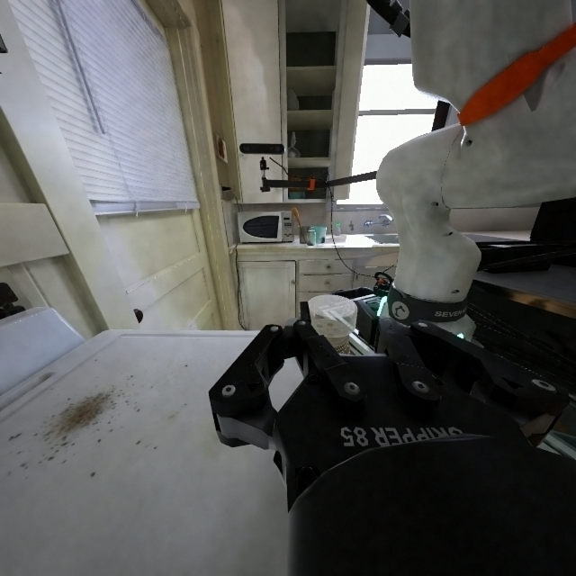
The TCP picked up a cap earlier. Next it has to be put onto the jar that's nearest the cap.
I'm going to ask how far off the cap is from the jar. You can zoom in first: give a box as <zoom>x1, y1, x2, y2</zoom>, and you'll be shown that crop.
<zoom>290, 260, 390, 360</zoom>
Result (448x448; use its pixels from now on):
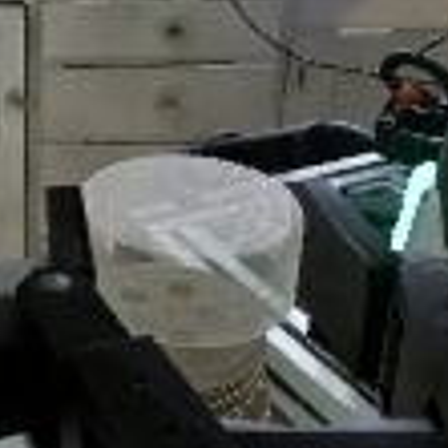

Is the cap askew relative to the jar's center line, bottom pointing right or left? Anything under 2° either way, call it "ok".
ok

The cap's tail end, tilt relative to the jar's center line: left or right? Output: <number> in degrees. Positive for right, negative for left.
0

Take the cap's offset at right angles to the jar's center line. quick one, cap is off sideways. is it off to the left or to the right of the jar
to the right
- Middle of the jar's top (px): (168, 311)
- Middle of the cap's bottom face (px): (182, 278)
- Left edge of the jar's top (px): (74, 300)
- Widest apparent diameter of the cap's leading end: 222 px
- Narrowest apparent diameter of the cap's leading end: 120 px
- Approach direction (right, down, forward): [0.03, 0.92, 0.39]
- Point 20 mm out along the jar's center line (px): (173, 228)
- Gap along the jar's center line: 9 mm
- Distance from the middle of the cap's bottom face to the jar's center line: 2 mm
